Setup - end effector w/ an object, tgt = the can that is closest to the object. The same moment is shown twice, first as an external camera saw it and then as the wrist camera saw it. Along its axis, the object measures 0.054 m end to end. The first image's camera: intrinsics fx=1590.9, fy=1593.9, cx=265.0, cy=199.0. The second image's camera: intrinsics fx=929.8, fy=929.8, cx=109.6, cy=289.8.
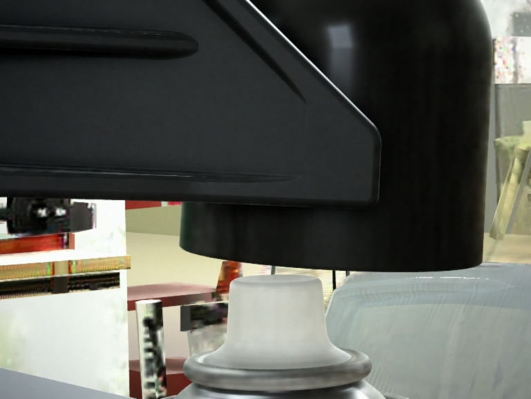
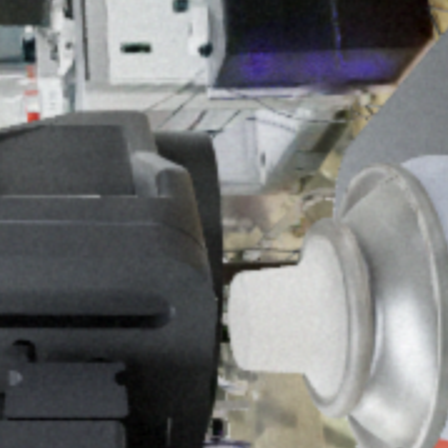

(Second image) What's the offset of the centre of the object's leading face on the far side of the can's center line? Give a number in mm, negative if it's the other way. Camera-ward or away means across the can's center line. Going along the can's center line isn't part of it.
7.5
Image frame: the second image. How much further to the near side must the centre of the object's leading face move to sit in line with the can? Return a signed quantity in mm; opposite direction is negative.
7.5
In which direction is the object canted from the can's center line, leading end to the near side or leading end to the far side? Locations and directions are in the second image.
Near side
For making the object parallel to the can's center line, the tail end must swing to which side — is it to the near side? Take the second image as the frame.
Yes
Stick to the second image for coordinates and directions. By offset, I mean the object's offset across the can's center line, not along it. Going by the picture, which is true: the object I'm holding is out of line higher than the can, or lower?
higher
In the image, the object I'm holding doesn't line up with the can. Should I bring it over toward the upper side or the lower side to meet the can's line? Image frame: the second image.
lower
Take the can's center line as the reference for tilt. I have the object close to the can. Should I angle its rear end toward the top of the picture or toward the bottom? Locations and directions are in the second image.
Bottom
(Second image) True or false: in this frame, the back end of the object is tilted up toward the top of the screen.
True
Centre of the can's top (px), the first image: (275, 278)
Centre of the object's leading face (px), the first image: (330, 253)
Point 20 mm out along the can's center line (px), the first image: (273, 163)
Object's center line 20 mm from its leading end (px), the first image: (336, 137)
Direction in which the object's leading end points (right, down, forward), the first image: [-0.05, 1.00, 0.07]
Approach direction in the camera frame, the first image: [0.02, 1.00, 0.05]
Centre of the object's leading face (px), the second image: (201, 285)
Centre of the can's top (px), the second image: (237, 322)
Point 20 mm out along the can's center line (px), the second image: (115, 326)
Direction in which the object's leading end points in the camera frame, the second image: [1.00, 0.01, 0.02]
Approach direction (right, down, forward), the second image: [1.00, -0.04, 0.08]
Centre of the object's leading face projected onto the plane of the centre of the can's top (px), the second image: (226, 284)
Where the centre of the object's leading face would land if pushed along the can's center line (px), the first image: (330, 278)
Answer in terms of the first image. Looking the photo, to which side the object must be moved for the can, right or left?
Left
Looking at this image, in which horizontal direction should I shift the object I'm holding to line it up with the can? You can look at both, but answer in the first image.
To the left.
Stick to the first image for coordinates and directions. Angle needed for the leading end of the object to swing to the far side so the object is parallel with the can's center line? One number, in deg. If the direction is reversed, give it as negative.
-1.2
